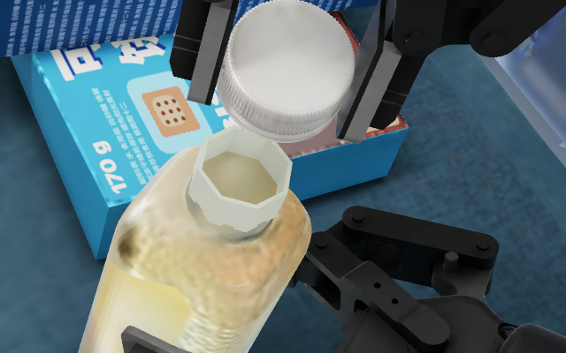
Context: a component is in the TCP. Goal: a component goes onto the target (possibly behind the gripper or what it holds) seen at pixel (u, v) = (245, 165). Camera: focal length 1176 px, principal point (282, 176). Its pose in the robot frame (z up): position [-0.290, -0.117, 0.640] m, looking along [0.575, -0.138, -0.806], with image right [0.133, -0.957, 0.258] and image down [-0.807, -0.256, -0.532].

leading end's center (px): (280, 82)
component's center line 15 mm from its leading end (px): (290, 59)
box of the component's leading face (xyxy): [215, 24, 343, 142]
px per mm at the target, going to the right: 3.2
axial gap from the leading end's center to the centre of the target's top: 43.2 mm
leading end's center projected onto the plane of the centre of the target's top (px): (244, 165)
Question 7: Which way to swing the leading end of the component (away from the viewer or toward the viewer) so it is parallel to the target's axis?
toward
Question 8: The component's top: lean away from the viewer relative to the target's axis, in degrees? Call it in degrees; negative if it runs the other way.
-14
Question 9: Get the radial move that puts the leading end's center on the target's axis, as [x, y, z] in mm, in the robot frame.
[-0.2, -0.1, 0.0]
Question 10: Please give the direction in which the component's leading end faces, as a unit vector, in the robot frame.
[0.23, -0.04, -0.97]
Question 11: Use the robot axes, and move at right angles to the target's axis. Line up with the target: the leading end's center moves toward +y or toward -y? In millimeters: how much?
-y, 0.1 mm
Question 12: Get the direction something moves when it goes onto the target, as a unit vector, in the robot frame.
[0.00, 0.00, -1.00]
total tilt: 14°
